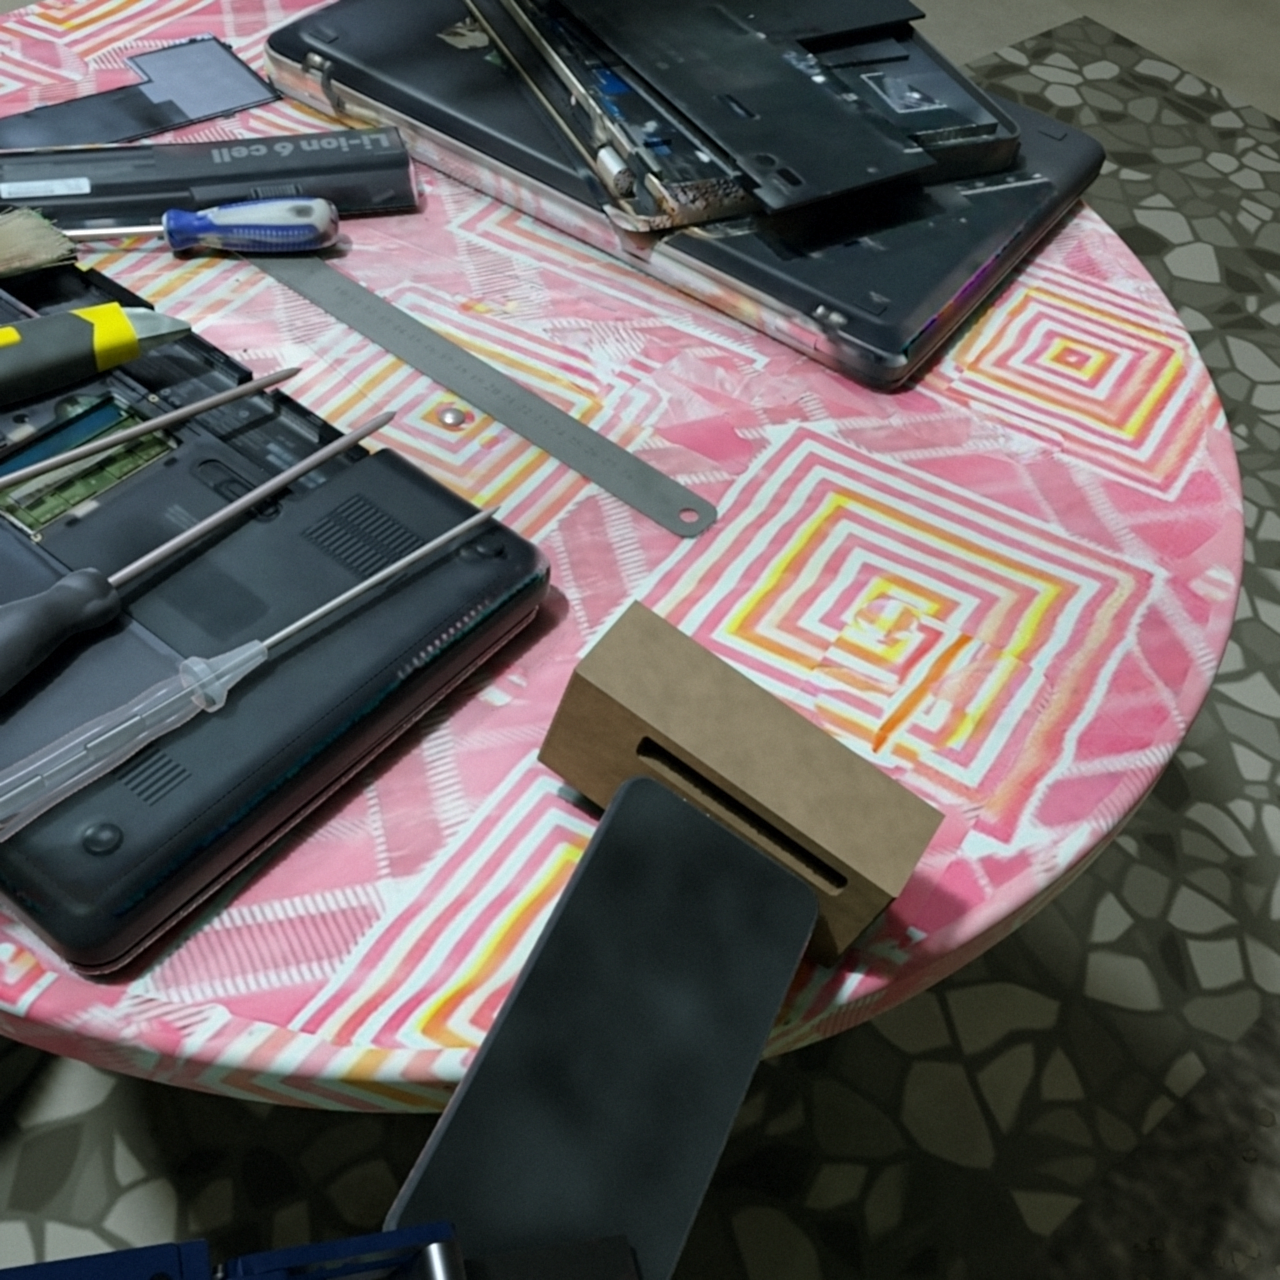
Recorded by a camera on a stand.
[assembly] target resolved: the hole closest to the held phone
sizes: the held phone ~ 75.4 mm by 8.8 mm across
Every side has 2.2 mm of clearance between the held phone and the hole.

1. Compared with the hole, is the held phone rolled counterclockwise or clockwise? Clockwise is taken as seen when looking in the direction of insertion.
Clockwise
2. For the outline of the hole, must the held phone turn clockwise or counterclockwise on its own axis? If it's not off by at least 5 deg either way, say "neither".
Counterclockwise
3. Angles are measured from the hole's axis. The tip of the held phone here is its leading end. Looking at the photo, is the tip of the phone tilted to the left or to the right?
To the left.
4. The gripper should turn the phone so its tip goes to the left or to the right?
So the tip goes to the right.
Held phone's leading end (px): x=727, y=833
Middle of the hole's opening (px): x=739, y=816
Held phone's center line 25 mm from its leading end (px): x=697, y=896
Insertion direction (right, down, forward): [0.52, -0.60, 0.60]
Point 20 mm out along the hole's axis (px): x=708, y=859
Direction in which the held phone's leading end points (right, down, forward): [0.40, -0.68, 0.61]
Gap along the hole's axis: 8.3 mm
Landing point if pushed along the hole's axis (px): x=739, y=816
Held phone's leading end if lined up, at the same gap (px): x=727, y=833
